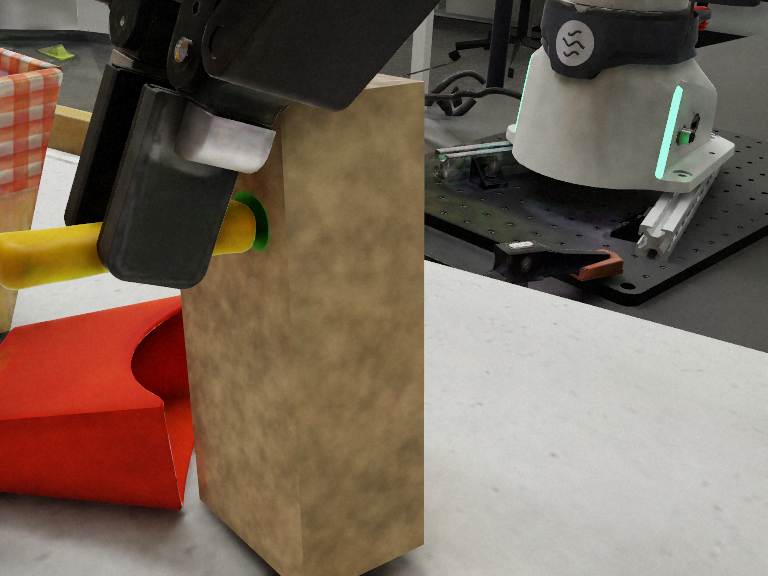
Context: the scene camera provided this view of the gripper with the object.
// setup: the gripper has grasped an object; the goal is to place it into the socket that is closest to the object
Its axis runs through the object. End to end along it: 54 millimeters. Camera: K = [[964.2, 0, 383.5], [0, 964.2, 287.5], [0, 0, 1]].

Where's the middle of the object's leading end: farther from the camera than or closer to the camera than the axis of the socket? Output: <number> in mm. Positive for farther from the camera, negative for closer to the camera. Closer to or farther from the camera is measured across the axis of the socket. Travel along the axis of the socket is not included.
-2.3
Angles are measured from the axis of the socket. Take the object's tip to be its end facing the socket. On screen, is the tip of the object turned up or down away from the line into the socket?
down
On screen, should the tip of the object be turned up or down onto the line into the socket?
up
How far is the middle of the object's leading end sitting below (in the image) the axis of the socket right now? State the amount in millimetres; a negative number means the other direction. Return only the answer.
0.4
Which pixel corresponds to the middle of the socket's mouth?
(250, 220)
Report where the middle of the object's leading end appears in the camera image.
(246, 223)
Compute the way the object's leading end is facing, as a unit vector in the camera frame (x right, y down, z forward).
[0.80, -0.17, 0.58]
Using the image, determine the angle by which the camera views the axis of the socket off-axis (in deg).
62°
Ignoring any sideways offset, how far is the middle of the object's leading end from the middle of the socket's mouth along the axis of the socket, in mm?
2.3 mm
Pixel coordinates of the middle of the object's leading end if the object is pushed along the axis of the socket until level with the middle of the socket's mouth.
(255, 221)
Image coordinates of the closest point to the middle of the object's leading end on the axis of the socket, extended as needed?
(241, 222)
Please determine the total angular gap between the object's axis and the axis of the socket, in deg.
3°
